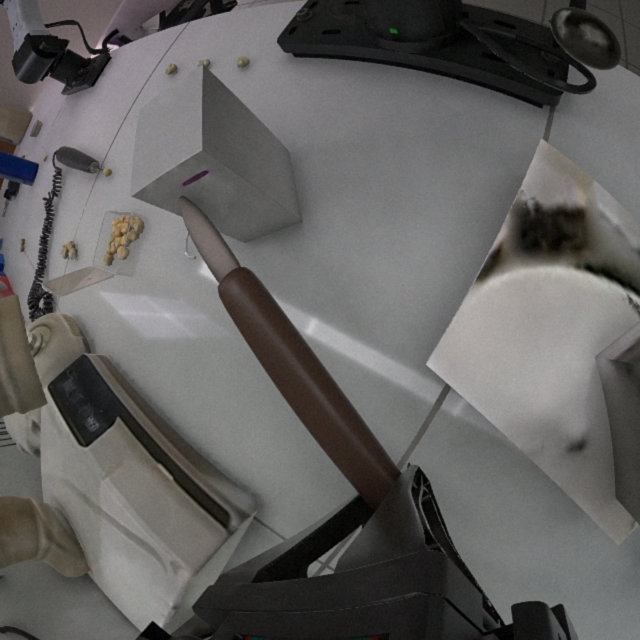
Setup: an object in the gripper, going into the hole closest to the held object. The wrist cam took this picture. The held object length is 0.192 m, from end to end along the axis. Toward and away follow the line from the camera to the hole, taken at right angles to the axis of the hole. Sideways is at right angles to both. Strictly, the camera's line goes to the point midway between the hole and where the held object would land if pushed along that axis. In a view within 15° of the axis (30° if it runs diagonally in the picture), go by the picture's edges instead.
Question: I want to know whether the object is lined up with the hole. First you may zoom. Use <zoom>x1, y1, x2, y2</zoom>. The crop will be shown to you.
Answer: <zoom>70, 120, 250, 300</zoom>
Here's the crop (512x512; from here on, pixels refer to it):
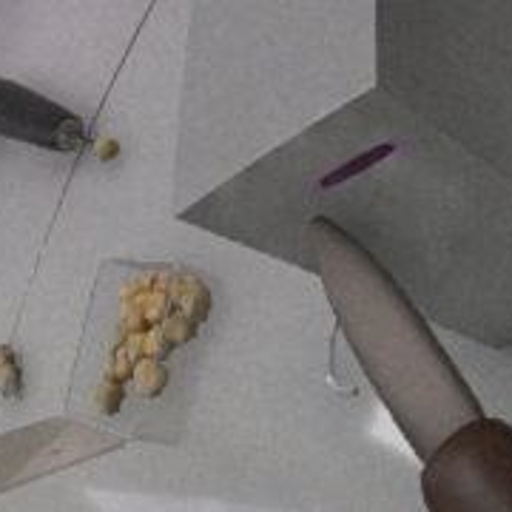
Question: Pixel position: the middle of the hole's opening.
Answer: (356, 165)
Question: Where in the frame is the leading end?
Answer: (314, 219)
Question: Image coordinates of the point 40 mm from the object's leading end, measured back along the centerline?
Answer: (447, 430)
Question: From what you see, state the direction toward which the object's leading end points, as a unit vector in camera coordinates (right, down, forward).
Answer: [-0.58, -0.81, 0.04]
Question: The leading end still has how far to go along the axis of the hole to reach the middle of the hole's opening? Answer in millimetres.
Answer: 2.6 mm
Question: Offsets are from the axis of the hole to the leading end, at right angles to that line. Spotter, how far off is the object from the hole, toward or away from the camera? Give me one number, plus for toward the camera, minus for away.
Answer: -9.7 mm
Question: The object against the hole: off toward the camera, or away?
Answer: away
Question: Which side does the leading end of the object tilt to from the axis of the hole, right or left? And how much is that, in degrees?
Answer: Left, 24.0°
